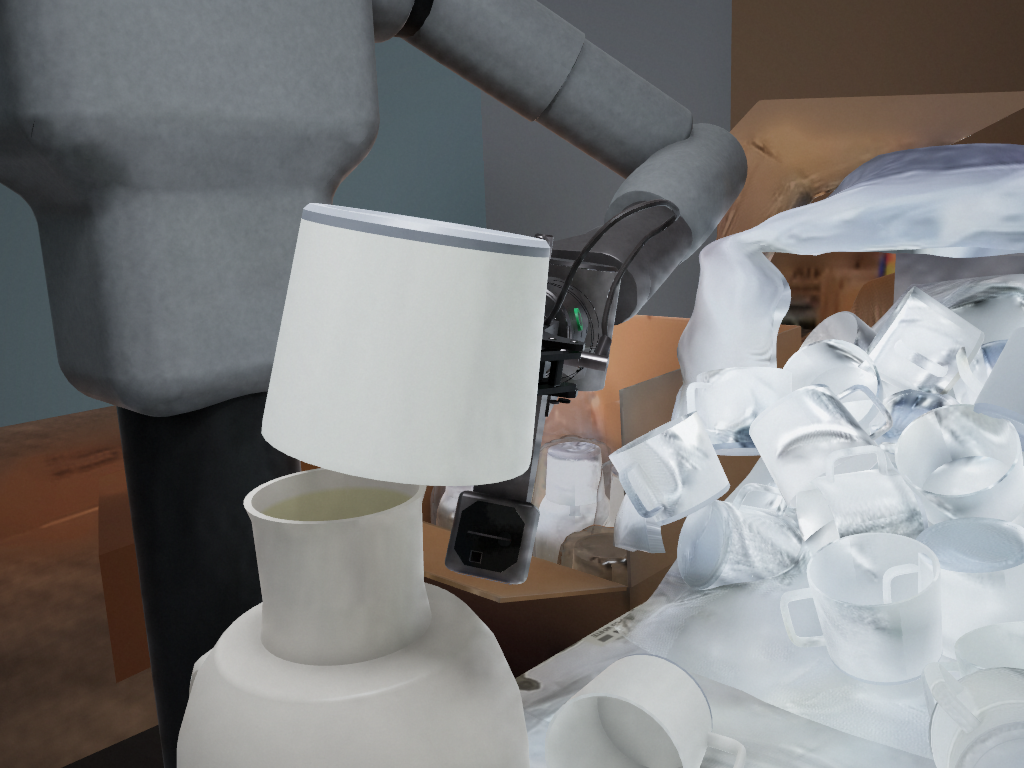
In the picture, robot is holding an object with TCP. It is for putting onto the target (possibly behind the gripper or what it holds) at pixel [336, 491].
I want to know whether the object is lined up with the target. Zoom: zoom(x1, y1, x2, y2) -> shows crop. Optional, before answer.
zoom(80, 30, 670, 620)
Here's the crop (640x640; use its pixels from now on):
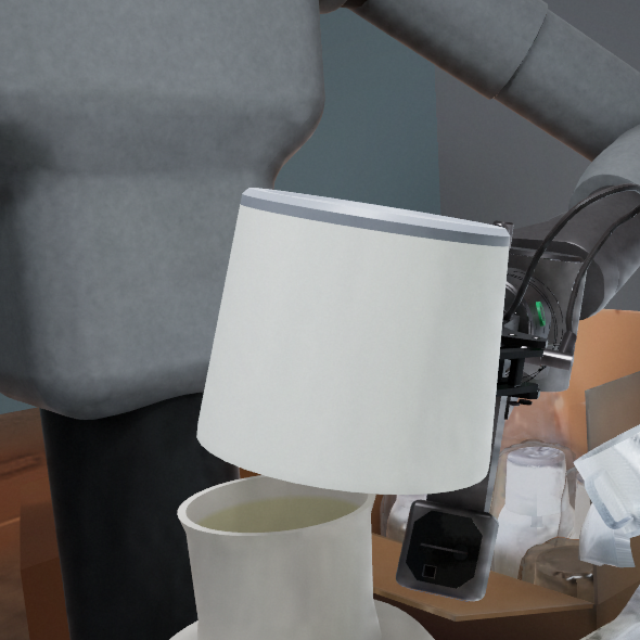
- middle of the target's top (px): (278, 500)
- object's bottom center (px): (345, 447)
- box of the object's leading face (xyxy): [197, 409, 487, 494]
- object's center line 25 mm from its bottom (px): (356, 369)
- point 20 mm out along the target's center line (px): (273, 440)
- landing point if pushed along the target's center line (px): (348, 498)
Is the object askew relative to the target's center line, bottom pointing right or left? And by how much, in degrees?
11° left
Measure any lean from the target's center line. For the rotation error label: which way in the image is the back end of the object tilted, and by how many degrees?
Right, 11°
